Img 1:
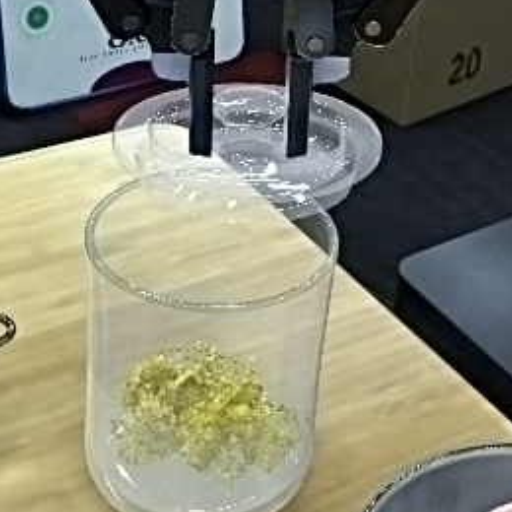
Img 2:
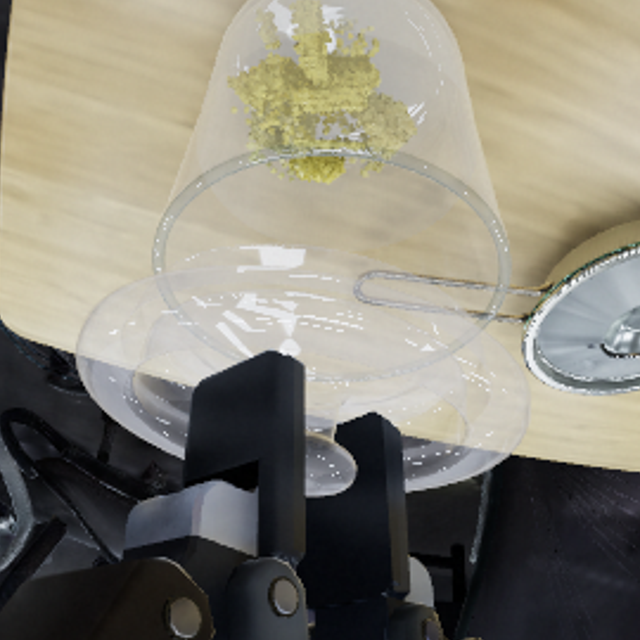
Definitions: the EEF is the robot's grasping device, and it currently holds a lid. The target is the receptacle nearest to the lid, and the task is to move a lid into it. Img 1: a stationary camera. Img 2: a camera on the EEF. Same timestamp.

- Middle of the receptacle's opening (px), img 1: (213, 231)
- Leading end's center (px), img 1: (246, 178)
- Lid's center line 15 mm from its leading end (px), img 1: (248, 136)
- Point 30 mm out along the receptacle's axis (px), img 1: (217, 155)
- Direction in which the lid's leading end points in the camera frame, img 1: [-0.06, 0.96, 0.28]
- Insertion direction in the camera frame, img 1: [-0.10, 0.91, 0.41]
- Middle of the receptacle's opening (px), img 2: (330, 289)
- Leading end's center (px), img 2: (309, 346)
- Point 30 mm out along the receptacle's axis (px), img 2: (325, 398)
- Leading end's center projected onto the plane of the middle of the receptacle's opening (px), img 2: (314, 261)
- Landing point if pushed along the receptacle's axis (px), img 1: (242, 237)
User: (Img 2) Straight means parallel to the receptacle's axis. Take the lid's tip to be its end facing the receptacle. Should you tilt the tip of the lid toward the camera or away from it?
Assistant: away
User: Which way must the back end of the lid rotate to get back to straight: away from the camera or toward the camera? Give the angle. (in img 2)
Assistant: Toward the camera, 6°
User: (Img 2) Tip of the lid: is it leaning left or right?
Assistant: Right.
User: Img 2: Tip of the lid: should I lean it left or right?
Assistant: Left.
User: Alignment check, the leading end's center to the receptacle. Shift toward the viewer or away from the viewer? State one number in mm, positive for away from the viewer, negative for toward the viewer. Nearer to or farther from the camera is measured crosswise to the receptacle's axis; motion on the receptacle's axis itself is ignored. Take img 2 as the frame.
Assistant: 9.7
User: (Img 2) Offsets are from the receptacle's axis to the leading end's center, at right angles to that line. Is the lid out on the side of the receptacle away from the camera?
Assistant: No
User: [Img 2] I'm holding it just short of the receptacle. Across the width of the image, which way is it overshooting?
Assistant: To the left.
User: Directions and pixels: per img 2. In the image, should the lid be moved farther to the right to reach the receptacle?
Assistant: Yes
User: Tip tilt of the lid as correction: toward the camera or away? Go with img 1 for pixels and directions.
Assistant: As correction, the tip should be tilted 8° away from the camera.
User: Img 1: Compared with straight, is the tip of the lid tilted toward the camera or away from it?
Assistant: The tip is tilted 8° toward the camera.
